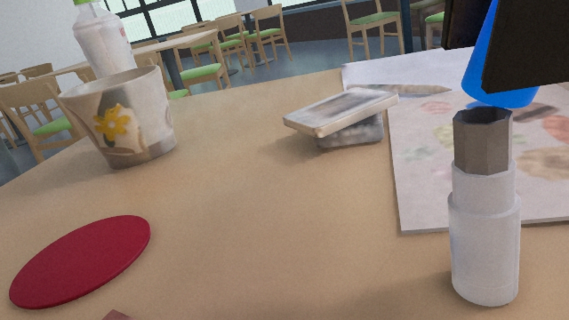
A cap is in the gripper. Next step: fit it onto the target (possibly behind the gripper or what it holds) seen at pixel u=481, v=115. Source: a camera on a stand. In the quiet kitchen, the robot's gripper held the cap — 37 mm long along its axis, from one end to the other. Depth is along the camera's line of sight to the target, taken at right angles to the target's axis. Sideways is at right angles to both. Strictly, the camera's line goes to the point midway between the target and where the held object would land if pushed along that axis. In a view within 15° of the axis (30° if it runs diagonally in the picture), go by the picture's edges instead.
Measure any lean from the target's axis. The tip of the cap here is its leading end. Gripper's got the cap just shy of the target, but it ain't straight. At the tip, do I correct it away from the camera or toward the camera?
Toward
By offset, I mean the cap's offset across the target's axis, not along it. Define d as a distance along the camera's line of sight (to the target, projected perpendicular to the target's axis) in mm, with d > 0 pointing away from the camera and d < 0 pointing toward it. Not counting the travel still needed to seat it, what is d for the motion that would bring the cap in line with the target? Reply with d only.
-10.6
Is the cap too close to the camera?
No.
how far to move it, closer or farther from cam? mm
closer, 10.6 mm
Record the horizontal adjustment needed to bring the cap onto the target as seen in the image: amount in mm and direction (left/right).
4.2 mm left
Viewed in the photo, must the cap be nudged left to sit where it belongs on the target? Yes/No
Yes
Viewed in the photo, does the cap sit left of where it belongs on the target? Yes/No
No
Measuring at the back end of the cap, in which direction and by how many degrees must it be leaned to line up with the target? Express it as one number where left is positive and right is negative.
+20.1°
